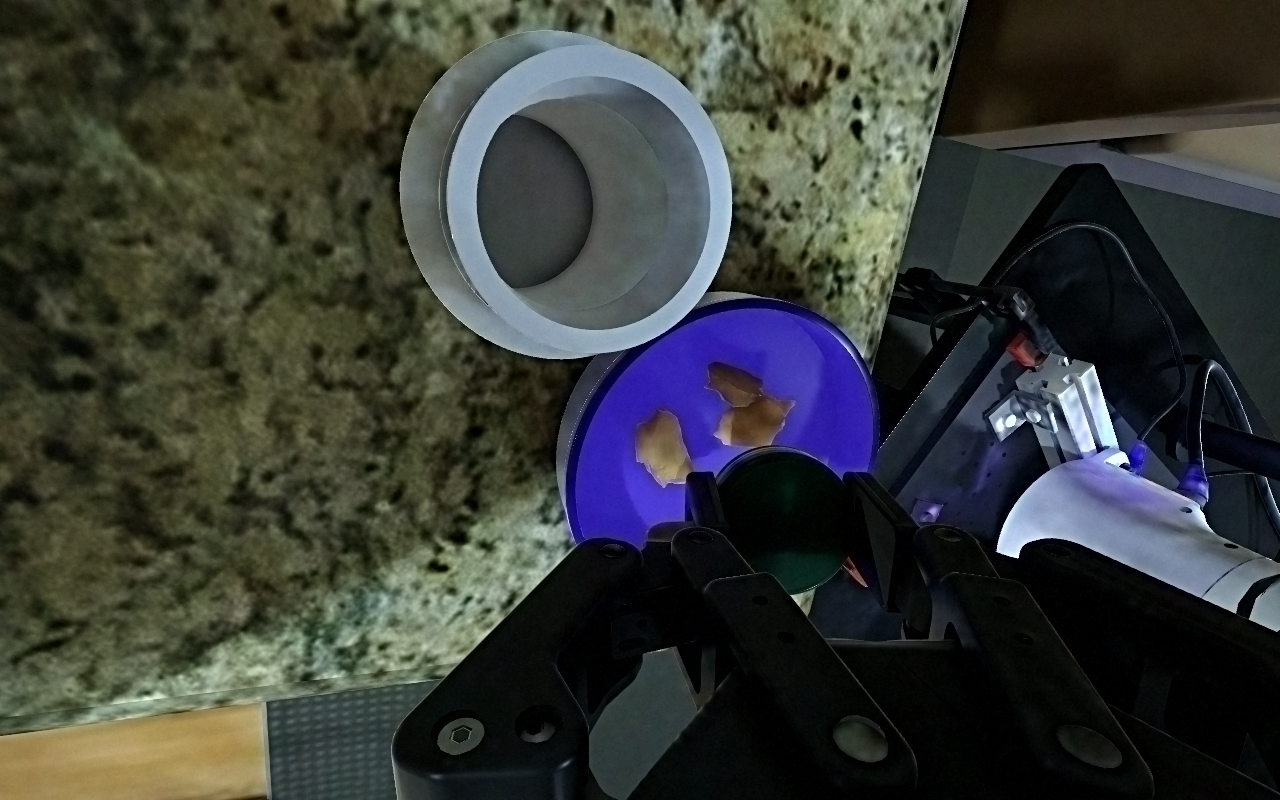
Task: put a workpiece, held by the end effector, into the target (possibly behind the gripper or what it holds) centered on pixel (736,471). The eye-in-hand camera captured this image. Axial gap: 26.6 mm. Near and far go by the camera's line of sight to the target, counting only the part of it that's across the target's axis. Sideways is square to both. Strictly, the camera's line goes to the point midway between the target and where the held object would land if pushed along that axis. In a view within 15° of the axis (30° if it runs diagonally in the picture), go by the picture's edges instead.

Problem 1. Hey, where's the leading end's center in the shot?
(773, 512)

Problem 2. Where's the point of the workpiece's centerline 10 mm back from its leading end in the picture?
(780, 521)

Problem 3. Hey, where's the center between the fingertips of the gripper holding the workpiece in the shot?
(773, 500)

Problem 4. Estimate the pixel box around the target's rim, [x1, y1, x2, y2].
[575, 308, 873, 609]

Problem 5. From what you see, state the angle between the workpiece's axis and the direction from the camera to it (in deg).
19

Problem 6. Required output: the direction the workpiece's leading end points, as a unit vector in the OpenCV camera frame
[0.02, -0.07, 1.00]

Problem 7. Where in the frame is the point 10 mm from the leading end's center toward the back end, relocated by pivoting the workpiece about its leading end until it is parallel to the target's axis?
(792, 529)

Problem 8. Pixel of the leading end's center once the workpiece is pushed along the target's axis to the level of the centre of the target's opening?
(731, 473)

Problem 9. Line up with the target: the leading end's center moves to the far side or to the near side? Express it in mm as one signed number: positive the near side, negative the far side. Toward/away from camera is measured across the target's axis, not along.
-1.0

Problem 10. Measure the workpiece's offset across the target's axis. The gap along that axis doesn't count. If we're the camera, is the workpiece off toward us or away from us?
toward us

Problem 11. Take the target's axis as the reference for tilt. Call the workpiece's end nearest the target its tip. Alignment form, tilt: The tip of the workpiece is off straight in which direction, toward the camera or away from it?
The tip is off straight by 24° away from the camera.

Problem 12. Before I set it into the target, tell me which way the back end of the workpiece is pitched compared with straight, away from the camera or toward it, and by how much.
Toward the camera by 24°
